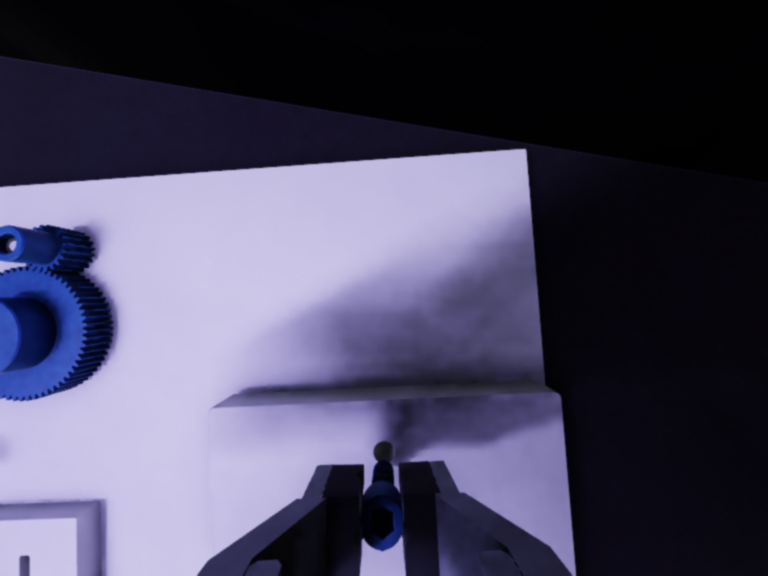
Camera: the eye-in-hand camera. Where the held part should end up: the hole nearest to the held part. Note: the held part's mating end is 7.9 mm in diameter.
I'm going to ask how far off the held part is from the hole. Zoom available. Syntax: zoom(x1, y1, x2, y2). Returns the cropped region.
zoom(260, 366, 470, 576)
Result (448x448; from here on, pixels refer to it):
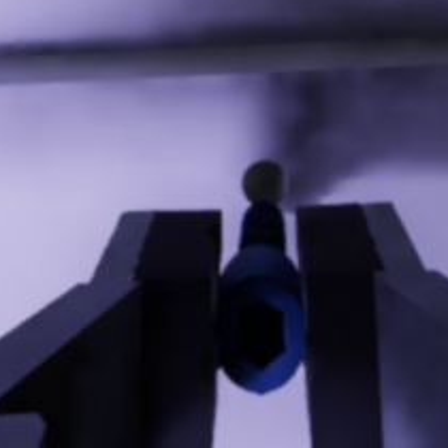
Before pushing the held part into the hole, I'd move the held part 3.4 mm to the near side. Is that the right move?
No. Tilt the held part's tail end 14.3 degrees to the far side, pivoting on its leading end. Then make that move, and push it straight in.
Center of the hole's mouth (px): (265, 184)
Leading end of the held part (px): (263, 224)
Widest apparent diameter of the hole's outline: 47 px
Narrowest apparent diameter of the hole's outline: 44 px
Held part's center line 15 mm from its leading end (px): (261, 273)
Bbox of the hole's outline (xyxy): [242, 161, 287, 207]
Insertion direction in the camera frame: [0.03, 0.03, 1.00]
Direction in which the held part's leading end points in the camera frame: [0.01, 0.28, 0.96]
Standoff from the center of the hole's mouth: 5.7 mm
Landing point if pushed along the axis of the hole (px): (264, 202)
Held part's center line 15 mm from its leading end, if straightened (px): (260, 300)
